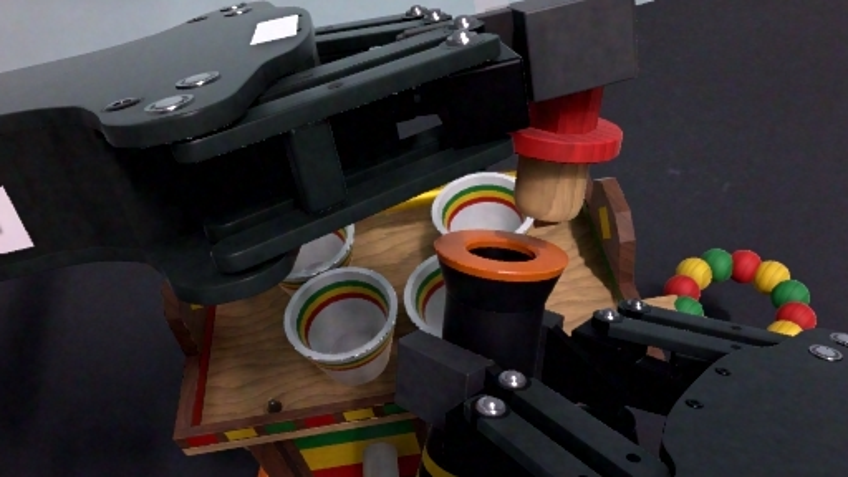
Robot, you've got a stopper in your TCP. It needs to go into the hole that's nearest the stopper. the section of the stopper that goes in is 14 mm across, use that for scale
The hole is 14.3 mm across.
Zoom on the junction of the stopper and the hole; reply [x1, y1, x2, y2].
[390, 20, 690, 320]
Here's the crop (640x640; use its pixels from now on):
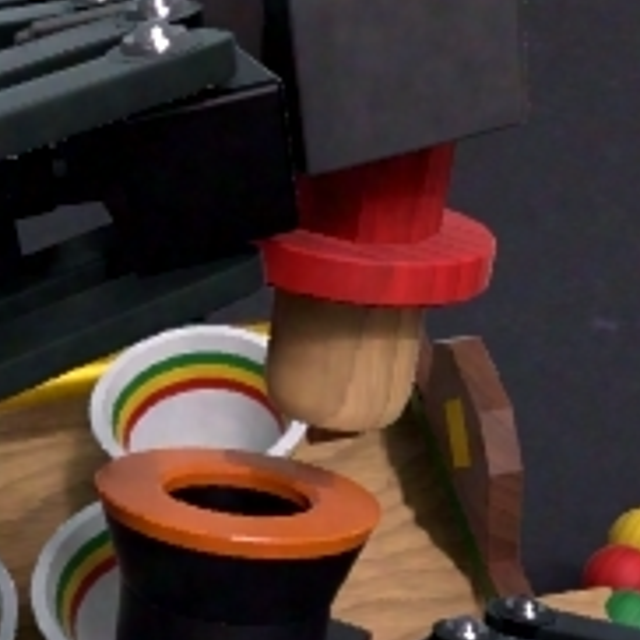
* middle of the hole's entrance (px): [237, 489]
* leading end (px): [333, 406]
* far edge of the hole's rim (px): [242, 467]
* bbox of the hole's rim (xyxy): [162, 465, 313, 515]
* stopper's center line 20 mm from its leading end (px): [364, 200]
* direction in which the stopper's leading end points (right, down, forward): [-0.07, 0.90, 0.43]
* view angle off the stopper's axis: 68°
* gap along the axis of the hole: 8.9 mm
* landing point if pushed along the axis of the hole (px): [320, 494]
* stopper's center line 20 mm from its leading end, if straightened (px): [362, 195]
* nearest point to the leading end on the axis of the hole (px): [248, 400]

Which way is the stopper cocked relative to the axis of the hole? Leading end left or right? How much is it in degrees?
left, 1°

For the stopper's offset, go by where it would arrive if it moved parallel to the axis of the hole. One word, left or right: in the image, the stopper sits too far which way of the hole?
right

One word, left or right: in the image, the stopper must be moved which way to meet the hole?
left

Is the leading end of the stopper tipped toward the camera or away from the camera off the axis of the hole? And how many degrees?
away, 8°

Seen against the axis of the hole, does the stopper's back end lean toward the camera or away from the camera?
toward
